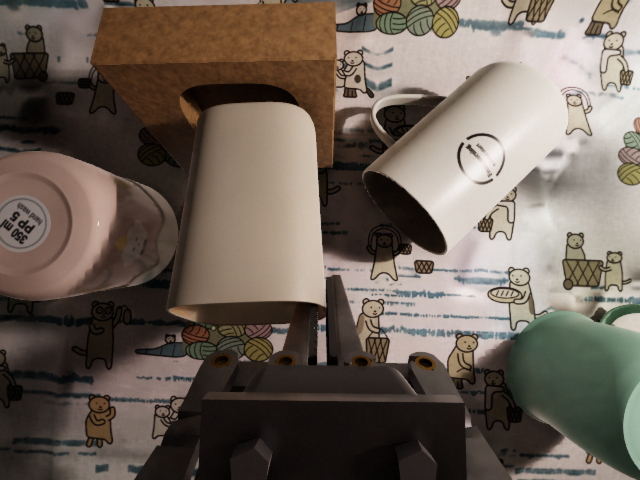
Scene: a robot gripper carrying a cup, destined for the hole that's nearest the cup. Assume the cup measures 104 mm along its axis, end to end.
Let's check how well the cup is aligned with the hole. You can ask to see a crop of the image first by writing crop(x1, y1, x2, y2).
crop(60, 30, 440, 410)
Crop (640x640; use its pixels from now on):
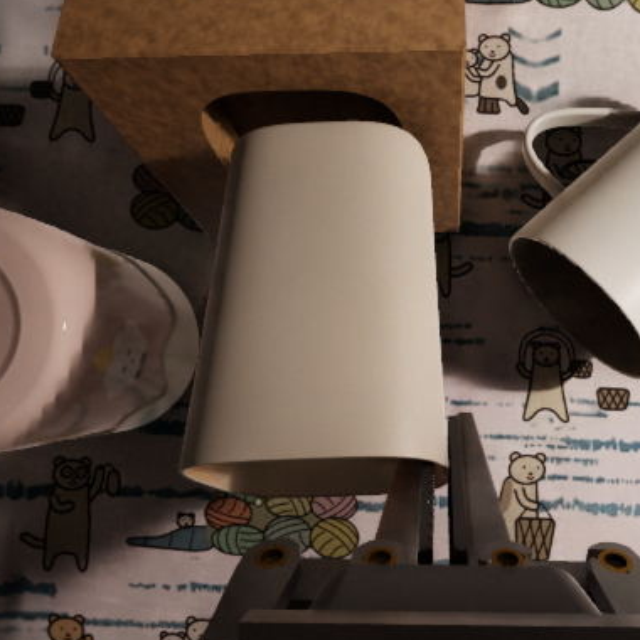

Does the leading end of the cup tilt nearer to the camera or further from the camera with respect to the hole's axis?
Further

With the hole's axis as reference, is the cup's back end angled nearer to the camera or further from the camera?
Nearer
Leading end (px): (339, 188)
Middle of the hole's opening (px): (315, 161)
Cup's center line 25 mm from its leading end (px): (337, 247)
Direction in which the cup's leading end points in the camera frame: [-0.04, -0.93, 0.37]
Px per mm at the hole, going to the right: 2.8
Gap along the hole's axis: 10.9 mm
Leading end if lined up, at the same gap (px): (313, 187)
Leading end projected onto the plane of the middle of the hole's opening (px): (340, 162)
